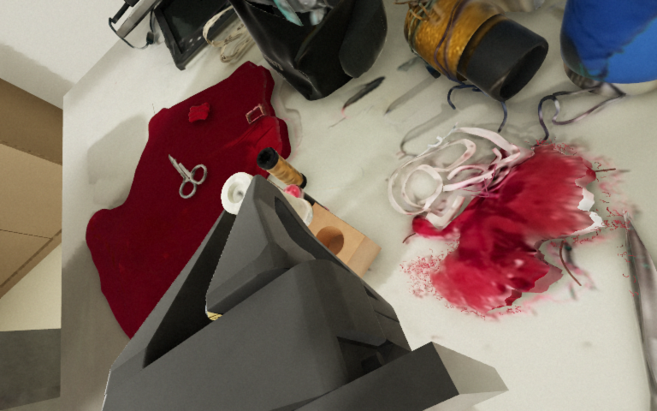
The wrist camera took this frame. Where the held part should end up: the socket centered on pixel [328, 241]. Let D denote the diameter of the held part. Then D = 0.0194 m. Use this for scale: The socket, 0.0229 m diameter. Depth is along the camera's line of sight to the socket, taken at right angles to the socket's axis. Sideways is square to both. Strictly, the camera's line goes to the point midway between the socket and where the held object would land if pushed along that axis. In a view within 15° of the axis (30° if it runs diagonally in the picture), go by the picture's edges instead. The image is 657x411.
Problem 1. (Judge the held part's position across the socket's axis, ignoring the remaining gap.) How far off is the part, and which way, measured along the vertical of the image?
6.5 mm toward the top

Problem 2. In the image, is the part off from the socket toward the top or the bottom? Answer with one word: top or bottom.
top

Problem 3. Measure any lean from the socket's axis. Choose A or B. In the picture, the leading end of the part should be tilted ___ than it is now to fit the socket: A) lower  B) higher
A

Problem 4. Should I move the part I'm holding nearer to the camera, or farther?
I should move it nearer.
